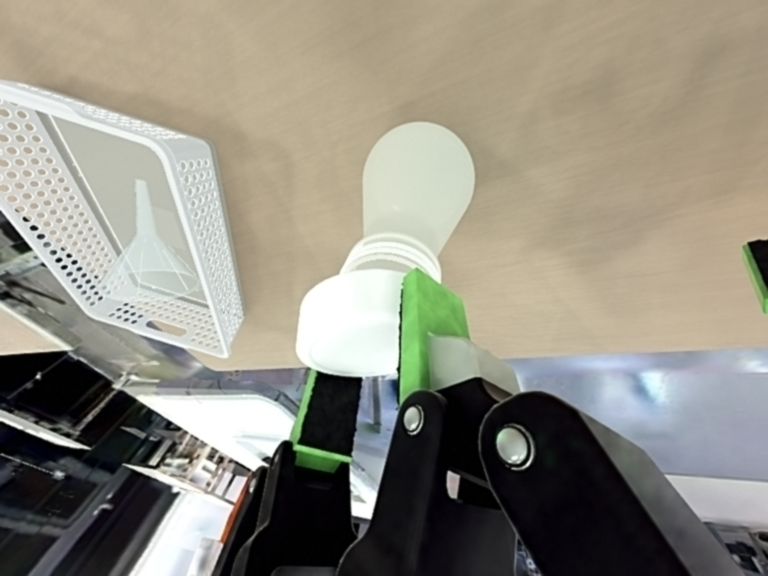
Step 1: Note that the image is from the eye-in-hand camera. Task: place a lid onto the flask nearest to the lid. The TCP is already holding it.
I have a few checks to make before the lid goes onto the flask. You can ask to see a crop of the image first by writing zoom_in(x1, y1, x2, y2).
zoom_in(250, 190, 480, 420)
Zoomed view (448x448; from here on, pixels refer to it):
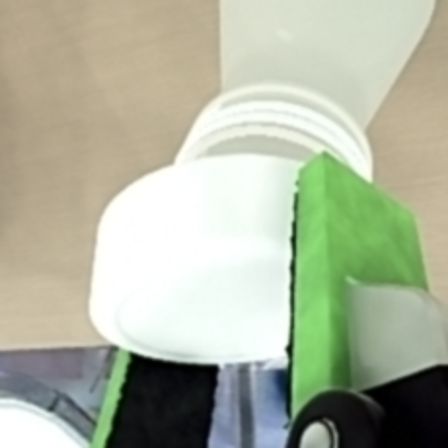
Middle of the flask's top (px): [264, 208]
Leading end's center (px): [234, 235]
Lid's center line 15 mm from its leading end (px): [238, 302]
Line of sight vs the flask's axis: 43°
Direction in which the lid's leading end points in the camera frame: [-0.09, -0.80, 0.59]
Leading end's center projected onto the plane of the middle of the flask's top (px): [247, 195]
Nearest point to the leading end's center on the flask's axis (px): [253, 249]
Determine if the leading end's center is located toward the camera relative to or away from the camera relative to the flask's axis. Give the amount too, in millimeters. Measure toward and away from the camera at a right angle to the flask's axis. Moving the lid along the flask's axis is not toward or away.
Toward, 2.3 mm
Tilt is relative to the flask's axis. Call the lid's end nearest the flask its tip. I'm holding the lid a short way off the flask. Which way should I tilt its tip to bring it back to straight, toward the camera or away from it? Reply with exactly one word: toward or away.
away
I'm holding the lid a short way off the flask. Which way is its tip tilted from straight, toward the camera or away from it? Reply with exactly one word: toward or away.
toward
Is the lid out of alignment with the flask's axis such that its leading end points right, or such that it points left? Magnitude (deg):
Left, 18°
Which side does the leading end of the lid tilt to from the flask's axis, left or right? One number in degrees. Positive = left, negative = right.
18
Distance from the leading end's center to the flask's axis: 5.3 mm
